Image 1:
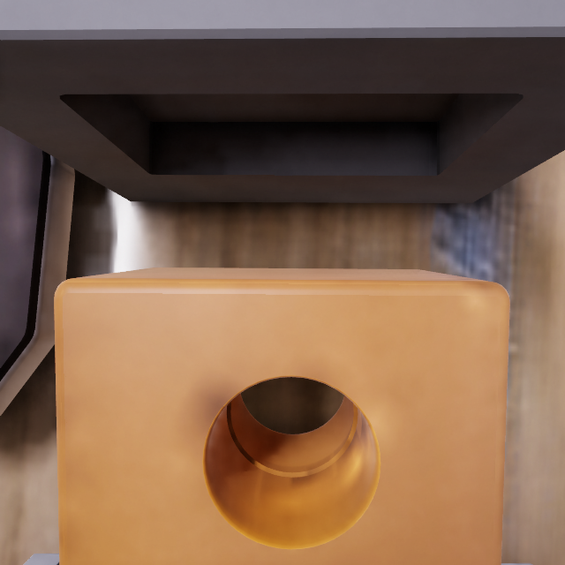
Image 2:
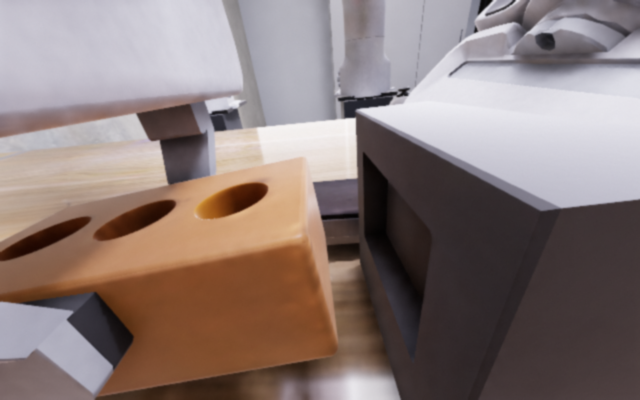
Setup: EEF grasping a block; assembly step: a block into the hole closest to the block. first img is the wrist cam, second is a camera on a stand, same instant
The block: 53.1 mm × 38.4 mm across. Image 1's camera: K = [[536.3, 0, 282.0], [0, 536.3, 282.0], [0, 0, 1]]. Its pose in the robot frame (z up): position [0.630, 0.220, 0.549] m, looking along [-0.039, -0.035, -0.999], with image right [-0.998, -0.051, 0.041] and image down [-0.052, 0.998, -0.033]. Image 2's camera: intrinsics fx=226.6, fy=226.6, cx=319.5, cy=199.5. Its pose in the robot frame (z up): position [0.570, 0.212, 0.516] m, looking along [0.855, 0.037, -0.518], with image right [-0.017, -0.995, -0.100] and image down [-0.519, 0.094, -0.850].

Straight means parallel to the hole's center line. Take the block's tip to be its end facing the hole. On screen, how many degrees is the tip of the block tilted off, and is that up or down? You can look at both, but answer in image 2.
5°, up
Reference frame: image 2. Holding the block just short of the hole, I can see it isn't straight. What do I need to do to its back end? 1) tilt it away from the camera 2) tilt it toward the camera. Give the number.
2
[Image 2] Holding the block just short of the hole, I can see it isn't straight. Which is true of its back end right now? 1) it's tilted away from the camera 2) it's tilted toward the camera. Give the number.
1
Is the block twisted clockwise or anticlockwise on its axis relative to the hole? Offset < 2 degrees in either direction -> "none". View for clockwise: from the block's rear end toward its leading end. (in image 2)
none
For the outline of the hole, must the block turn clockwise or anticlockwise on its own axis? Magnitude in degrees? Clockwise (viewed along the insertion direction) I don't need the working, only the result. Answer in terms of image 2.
1 degree anticlockwise
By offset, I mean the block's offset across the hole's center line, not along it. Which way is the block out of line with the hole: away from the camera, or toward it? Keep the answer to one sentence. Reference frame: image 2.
It is out of line toward the camera.
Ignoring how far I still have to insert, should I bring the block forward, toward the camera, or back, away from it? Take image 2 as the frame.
I should bring it back.
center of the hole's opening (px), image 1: [290, 144]
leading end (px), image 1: [283, 272]
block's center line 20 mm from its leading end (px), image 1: [282, 404]
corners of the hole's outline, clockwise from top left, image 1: [54, 94], [528, 93], [438, 175], [150, 174]
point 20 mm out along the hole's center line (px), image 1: [289, 273]
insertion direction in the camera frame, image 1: [0.01, -1.00, 0.03]
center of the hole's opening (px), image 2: [382, 235]
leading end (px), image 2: [319, 235]
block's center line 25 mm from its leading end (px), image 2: [244, 249]
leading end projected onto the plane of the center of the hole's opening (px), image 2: [382, 227]
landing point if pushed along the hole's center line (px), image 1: [284, 140]
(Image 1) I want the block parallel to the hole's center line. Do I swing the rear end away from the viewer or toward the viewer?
toward
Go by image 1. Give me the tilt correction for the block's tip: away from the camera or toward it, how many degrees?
Away from the camera, 6°
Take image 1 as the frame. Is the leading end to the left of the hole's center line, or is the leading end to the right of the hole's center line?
left
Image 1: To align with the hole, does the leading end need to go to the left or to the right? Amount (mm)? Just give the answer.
1 mm right
